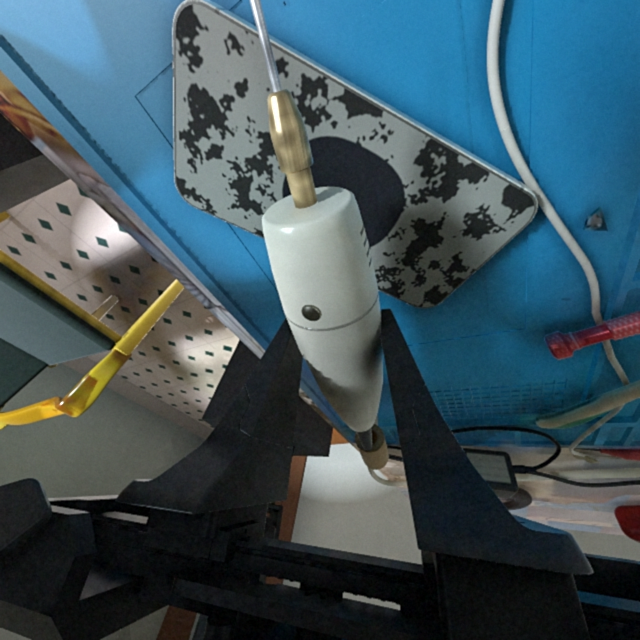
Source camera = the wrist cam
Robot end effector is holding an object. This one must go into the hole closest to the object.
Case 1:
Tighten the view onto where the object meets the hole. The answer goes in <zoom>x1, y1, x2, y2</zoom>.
<zoom>330, 390, 430, 490</zoom>
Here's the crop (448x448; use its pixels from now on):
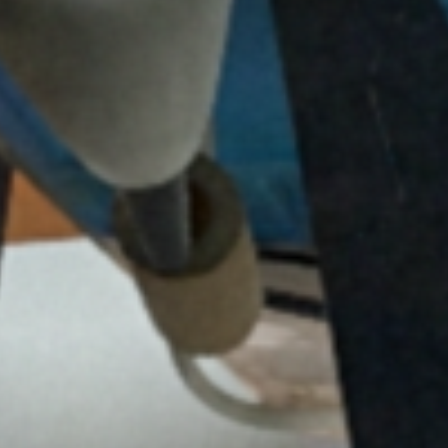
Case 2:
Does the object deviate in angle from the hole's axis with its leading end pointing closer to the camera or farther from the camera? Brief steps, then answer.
Leading end at (168, 254)
50 mm back along its center line: (127, 89)
If it were straight, that would be at (118, 106)
The difference has a component of 14.0 px farther from the camera
At about 7.43 px/mm, that's 14.0 / 7.43 = 1.9 mm
Its back end leans asin(1.9 / 50) = 2° that way, so its leading end points closer to the camera
Final answer: Closer
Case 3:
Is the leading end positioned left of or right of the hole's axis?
Left
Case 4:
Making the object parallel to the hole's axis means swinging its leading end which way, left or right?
Right
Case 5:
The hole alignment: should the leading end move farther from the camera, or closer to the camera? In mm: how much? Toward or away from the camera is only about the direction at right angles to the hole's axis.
6.8 mm farther
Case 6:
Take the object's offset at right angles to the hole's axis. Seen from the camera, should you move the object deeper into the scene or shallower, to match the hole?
Deeper
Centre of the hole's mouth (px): (176, 211)
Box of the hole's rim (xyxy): [140, 175, 213, 248]
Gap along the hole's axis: 2.1 mm
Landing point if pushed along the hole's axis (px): (170, 259)
